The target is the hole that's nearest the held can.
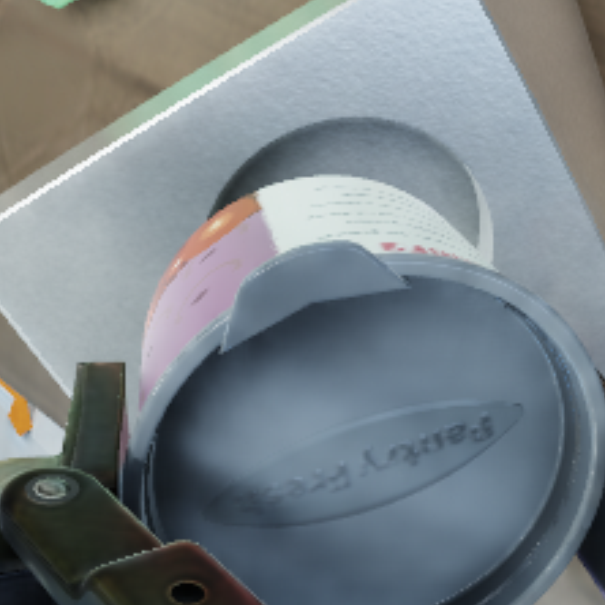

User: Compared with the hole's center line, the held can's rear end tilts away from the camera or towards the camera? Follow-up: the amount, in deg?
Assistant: Towards, 4°
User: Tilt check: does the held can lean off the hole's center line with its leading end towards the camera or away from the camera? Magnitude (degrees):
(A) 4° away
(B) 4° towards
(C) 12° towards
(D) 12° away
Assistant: A
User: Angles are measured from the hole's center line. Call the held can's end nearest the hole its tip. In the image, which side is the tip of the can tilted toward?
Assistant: Left
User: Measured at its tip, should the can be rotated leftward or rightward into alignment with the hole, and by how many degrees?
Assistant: Rightward, 3°
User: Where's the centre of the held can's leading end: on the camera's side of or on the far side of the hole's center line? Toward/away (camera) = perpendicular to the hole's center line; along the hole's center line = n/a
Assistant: Camera's side
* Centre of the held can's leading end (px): [318, 343]
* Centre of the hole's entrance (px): [348, 261]
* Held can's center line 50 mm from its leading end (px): [373, 492]
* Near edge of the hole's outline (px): [308, 122]
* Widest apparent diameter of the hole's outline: 298 px
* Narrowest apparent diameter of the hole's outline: 267 px
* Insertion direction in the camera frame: [0.00, -0.42, 0.91]
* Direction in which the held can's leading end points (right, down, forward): [-0.03, -0.35, 0.94]
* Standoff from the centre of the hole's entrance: 46 mm
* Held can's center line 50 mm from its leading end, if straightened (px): [359, 518]
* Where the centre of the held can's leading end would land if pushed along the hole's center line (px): [293, 239]
